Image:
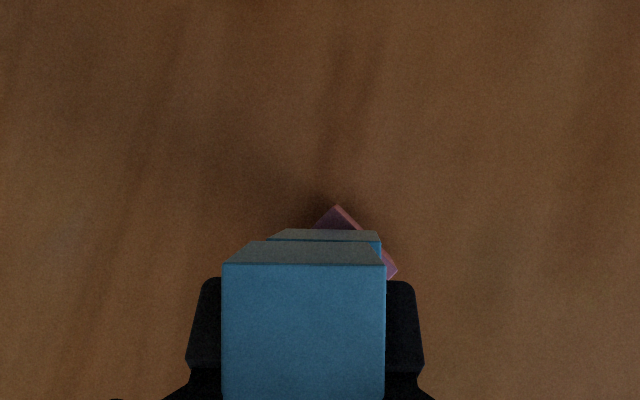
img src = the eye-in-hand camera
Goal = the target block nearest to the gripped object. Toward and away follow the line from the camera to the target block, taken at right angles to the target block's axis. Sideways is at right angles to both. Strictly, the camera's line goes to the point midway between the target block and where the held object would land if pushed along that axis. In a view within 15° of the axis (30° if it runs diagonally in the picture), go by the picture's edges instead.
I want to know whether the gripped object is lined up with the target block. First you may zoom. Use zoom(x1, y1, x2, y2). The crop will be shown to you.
zoom(150, 110, 440, 400)
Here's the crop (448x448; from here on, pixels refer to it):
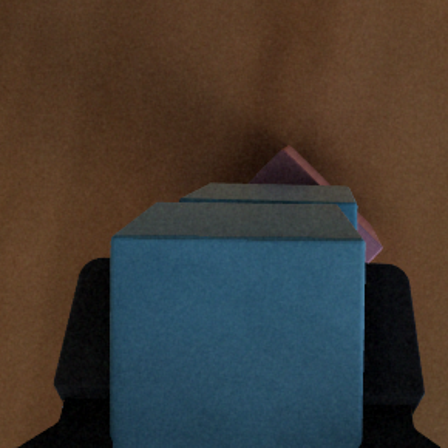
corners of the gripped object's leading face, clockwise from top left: [154, 201], [338, 203], [336, 385], [153, 382]
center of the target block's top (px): [265, 289]
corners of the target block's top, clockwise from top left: [177, 197], [358, 201], [355, 383], [175, 375]
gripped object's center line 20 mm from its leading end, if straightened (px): [228, 332]

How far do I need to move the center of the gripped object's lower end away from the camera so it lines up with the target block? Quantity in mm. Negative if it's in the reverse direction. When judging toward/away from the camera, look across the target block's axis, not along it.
-1.2

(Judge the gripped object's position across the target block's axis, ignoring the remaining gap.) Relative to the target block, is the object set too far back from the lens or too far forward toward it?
Too far back from the lens, 1.2 mm.

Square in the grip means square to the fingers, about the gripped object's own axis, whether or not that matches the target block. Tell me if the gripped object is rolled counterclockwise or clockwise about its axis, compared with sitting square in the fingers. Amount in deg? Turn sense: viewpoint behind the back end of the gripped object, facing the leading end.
1 degree counterclockwise
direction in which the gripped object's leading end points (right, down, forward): [0.01, -0.04, 1.00]

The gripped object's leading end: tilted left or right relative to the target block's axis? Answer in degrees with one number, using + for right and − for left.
-4

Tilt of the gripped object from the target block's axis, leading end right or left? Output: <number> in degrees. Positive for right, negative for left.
-4
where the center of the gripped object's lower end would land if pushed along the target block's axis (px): [247, 289]
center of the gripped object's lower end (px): [245, 293]
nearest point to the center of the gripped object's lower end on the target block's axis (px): [264, 293]
